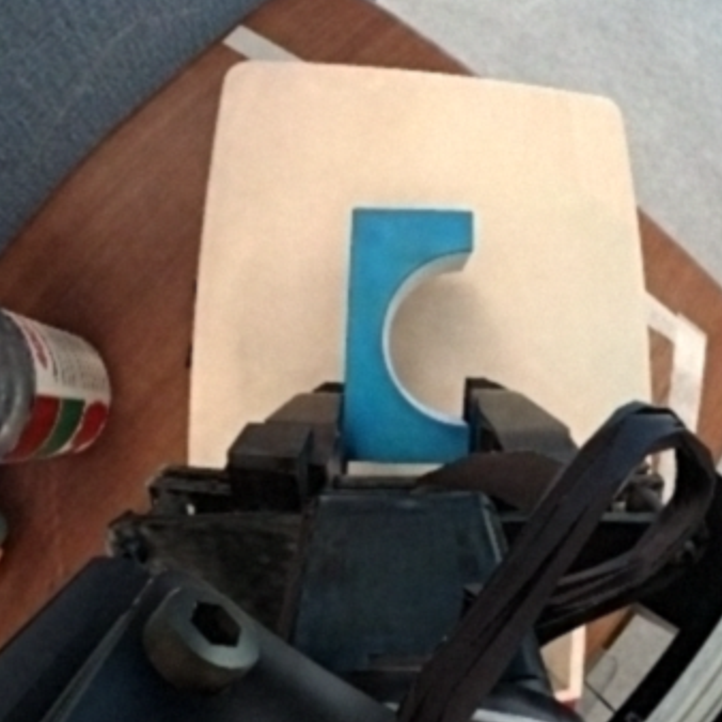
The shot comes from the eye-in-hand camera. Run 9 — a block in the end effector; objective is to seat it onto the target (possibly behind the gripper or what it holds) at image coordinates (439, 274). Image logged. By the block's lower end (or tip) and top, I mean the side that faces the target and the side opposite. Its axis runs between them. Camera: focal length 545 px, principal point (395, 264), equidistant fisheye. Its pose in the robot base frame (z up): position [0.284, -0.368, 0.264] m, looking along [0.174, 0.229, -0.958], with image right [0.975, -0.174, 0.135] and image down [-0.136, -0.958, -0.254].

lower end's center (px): (410, 340)
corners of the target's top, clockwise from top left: (228, 58), (620, 98), (653, 499), (183, 511)
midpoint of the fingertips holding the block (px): (406, 421)
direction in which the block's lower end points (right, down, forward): [0.03, 0.19, 0.98]
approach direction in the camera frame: [-0.14, 0.25, 0.96]
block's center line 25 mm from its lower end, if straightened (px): (427, 327)
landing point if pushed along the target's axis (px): (403, 345)

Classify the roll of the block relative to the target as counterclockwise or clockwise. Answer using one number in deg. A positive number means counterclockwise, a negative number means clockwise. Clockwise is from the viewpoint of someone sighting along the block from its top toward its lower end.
-1

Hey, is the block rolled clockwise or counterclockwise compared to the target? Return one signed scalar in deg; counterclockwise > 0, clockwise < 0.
-1

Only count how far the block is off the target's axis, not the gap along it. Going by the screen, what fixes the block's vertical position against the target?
Bring it higher

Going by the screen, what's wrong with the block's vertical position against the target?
It's low

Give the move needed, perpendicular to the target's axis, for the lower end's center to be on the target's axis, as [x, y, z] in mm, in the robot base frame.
[15.2, 20.0, 0.0]

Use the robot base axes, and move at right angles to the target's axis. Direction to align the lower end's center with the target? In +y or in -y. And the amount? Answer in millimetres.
+y, 20 mm

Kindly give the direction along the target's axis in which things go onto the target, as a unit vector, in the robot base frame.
[0.00, 0.00, -1.00]

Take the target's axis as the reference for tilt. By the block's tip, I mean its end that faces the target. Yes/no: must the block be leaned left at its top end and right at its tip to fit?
no

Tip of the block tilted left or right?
Right

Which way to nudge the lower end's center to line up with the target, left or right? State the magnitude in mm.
right, 11 mm

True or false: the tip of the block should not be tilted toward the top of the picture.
True

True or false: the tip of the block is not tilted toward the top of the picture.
False
